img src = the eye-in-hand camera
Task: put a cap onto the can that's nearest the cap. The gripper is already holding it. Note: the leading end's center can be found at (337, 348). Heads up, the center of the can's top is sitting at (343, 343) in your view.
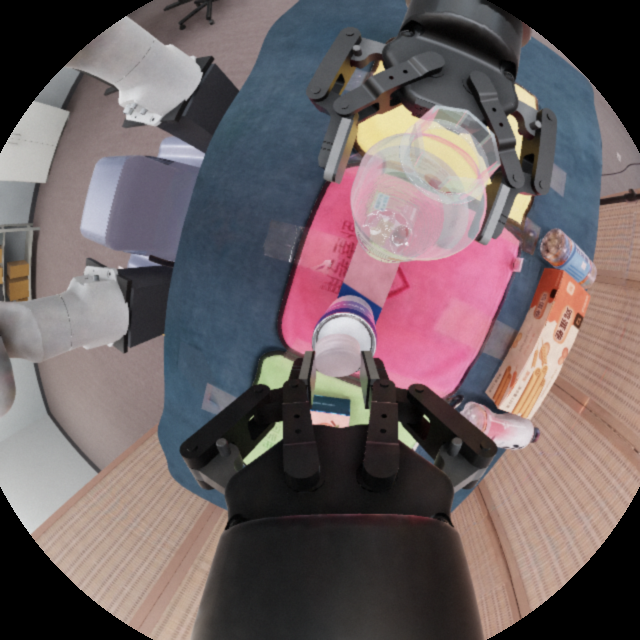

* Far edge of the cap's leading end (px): (331, 361)
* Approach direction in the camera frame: [0.17, -0.22, 0.96]
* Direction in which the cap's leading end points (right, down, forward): [0.01, -0.70, 0.71]
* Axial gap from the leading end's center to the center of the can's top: 18 mm
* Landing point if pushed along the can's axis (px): (339, 341)
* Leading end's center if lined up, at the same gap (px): (342, 351)
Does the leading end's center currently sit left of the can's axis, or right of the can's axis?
Left
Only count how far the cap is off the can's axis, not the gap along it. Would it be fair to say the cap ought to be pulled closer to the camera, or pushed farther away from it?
pushed
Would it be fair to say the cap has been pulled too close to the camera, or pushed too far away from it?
pulled
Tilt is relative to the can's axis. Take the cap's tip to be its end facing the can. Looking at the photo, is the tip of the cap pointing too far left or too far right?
It's pointing too far left.
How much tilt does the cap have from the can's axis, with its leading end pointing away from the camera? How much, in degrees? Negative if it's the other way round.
-30
